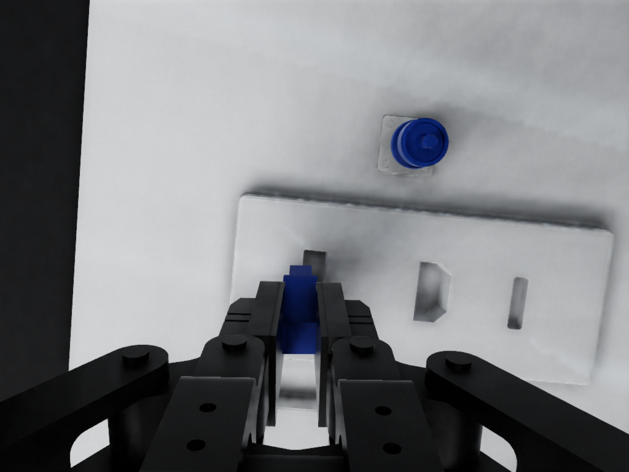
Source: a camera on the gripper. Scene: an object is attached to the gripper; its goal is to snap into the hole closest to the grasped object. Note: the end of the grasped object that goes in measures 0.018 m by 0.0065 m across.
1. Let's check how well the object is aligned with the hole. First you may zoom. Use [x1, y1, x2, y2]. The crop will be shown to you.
[210, 230, 340, 360]
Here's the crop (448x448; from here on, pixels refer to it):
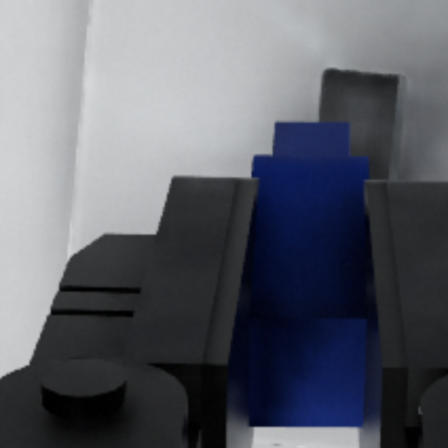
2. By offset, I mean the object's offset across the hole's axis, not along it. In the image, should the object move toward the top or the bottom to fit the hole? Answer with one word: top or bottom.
top
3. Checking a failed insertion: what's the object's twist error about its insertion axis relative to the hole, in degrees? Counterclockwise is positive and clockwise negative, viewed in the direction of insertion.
5°
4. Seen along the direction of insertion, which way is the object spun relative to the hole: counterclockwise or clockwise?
It's spun counterclockwise.
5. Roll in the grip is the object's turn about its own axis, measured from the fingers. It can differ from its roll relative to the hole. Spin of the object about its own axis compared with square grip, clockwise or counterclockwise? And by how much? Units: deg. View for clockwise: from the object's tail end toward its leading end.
1° counterclockwise
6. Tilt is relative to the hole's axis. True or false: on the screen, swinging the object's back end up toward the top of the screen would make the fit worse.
False
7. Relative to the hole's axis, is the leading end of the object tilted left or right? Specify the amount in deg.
1° right
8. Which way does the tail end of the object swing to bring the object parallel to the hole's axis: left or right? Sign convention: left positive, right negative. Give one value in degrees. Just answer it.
-1
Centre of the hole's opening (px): x=354, y=180
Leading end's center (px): x=311, y=215
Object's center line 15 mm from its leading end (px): x=309, y=300
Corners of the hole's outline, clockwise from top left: x=323, y=68, x=408, y=76, x=385, y=290, x=301, y=282
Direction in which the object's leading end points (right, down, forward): [-0.01, -0.36, 0.93]
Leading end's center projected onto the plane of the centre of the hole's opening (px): x=311, y=206
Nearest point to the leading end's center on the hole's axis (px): x=356, y=188
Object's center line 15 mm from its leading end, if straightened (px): x=313, y=255
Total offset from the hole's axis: 5 mm
